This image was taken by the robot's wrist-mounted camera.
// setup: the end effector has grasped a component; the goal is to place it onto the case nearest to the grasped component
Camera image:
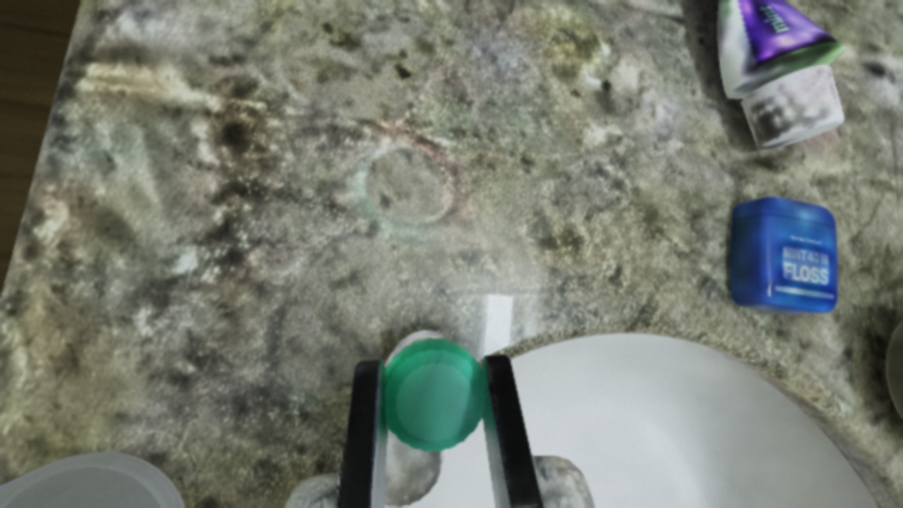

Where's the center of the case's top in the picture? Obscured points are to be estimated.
(428, 372)
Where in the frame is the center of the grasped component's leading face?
(433, 389)
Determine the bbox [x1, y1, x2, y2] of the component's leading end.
[380, 337, 484, 441]
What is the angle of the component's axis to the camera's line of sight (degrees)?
20 degrees
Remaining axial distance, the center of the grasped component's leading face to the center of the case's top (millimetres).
Unclear from nearly end-on: about 23 to 39 mm. A side view would settle it.
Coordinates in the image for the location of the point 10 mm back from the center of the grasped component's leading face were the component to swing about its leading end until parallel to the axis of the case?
(435, 397)
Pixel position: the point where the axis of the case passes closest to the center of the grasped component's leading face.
(433, 388)
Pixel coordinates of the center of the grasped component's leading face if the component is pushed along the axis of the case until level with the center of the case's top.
(428, 372)
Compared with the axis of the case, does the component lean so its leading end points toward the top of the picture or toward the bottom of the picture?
up
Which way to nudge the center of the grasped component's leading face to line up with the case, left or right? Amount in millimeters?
right, 0.1 mm
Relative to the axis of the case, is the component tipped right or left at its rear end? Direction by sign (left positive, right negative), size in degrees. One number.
1
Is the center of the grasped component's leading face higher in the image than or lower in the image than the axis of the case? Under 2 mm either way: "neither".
neither
